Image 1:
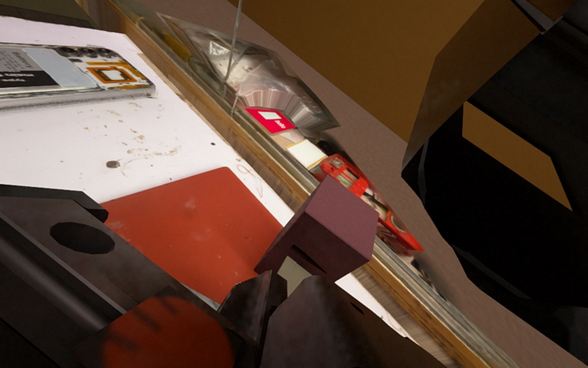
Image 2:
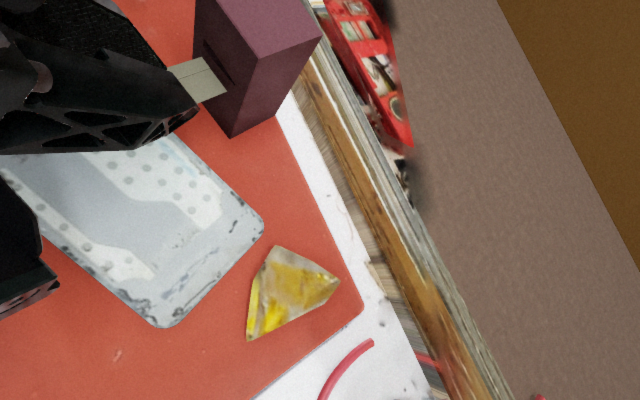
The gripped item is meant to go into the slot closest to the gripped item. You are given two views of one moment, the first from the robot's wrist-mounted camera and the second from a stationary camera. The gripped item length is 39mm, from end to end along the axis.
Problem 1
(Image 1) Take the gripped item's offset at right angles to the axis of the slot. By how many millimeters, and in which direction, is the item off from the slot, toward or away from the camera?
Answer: 7 mm away from the camera
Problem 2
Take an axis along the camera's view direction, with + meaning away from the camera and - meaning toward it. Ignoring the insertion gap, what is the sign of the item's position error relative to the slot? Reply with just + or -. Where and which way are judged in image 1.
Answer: +
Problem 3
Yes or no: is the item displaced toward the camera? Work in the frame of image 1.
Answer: No
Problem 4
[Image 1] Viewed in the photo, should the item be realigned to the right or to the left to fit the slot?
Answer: Right
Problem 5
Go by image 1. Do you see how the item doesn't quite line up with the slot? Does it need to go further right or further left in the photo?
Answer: It needs to go further right.
